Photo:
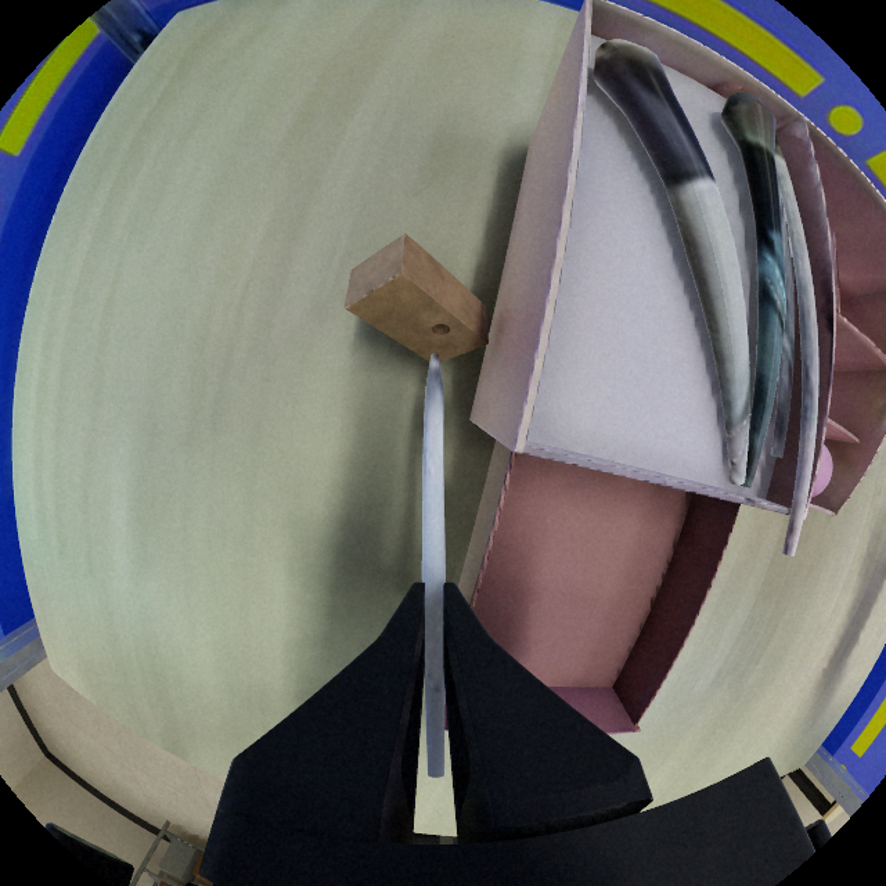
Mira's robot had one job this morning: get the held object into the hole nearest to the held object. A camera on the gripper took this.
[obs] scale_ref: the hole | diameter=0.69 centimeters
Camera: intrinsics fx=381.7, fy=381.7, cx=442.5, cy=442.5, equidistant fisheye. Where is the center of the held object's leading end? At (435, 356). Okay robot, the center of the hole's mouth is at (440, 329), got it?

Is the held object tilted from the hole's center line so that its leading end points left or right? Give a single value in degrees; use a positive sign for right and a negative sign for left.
-1
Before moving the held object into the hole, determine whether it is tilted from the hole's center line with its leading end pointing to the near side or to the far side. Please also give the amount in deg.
6 degrees to the far side
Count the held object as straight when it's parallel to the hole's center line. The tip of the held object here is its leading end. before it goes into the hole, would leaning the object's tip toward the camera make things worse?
no
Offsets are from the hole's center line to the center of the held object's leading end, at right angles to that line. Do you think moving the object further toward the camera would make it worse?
No
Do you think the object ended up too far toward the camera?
No
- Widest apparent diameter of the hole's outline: 18 px
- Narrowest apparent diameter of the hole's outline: 11 px
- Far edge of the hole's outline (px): (440, 334)
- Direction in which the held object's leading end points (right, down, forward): [0.00, -0.91, 0.42]
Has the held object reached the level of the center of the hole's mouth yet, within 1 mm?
No
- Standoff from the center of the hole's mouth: 6.6 mm
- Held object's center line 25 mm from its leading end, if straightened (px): (433, 416)
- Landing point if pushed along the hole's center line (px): (435, 341)
